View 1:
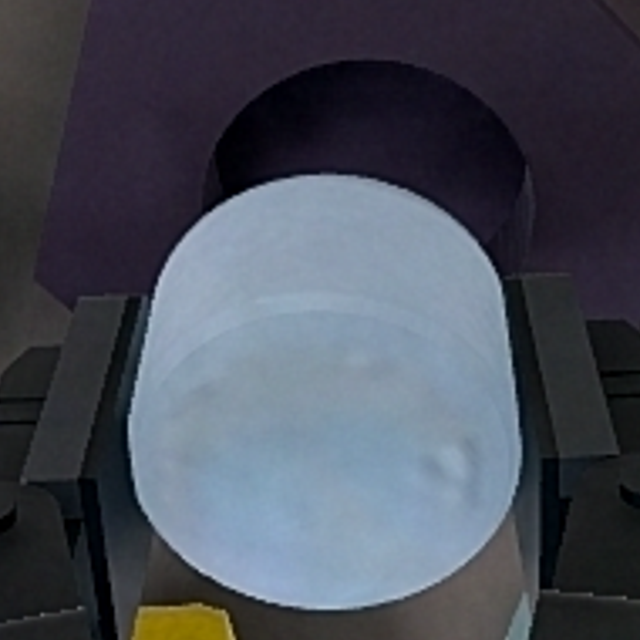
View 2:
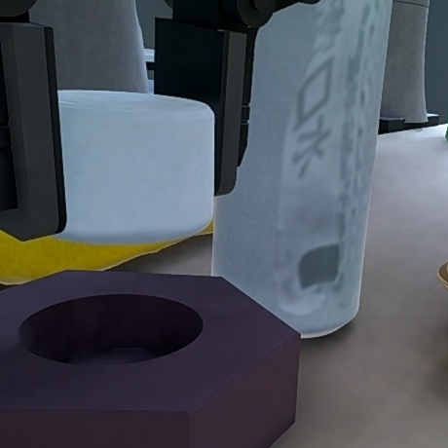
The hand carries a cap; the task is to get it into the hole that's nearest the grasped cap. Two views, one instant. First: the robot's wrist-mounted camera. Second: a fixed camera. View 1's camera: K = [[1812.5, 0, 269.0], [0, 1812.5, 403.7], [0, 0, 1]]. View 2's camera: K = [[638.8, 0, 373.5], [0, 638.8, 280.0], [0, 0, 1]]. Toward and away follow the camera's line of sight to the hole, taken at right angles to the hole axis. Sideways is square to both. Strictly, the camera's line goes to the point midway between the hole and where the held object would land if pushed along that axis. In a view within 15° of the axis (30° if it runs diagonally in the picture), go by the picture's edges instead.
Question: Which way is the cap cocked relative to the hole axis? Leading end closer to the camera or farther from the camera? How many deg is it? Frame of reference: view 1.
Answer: farther, 0.3°
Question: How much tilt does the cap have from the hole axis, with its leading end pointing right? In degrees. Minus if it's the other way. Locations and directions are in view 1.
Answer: -1.0
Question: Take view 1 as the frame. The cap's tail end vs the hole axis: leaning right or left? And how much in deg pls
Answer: right, 1.0°
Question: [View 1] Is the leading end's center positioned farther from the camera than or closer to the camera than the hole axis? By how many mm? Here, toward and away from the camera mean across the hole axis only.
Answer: farther, 0.2 mm
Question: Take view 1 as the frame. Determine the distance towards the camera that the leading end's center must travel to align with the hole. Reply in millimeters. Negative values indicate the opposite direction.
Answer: 0.2
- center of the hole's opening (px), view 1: [366, 213]
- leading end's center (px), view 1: [329, 326]
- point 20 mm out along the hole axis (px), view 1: [361, 305]
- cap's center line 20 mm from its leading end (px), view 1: [323, 439]
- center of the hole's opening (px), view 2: [114, 325]
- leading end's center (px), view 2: [124, 219]
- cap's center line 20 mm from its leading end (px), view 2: [119, 125]
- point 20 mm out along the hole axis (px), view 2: [111, 240]
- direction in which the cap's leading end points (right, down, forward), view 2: [-0.09, 0.93, 0.35]
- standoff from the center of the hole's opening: 24.3 mm
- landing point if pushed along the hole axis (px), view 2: [127, 321]
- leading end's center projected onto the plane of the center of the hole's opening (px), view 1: [339, 212]
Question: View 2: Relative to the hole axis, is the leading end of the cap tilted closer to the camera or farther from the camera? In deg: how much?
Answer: farther, 0.8°
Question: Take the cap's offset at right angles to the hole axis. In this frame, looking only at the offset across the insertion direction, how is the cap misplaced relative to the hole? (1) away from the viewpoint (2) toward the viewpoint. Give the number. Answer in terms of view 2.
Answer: 1
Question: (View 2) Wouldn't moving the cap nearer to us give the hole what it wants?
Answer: Yes
